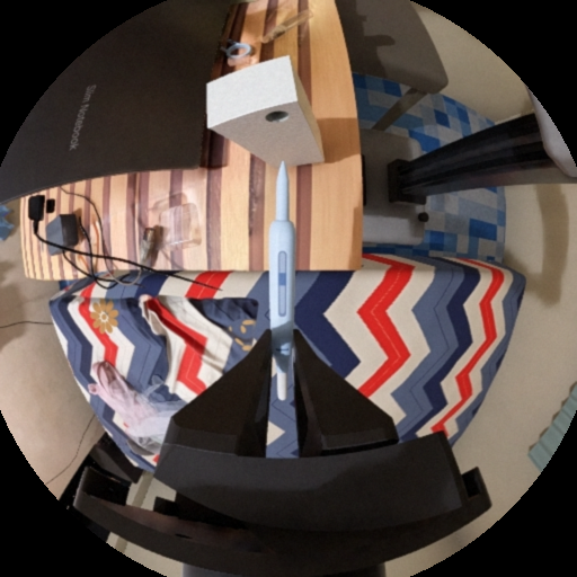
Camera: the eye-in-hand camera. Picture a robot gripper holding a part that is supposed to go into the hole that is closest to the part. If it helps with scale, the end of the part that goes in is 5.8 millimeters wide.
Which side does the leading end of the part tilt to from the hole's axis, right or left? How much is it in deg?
Right, 7°
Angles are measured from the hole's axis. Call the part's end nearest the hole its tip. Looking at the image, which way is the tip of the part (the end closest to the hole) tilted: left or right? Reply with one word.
right
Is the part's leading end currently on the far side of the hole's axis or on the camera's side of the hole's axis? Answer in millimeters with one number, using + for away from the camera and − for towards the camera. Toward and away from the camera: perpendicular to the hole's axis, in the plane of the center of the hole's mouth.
0
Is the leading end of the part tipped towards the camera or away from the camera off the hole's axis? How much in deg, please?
Towards, 4°
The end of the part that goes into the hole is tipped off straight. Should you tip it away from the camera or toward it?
away
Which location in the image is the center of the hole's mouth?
[277, 116]
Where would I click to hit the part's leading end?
[283, 161]
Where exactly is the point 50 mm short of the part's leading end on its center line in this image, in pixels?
[282, 269]
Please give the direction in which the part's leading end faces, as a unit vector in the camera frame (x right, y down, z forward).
[0.01, -0.94, -0.34]
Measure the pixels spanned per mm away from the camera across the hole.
1.0
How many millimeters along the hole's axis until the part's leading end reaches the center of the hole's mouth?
24 mm
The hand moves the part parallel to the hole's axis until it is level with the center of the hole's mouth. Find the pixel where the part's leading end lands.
[277, 116]
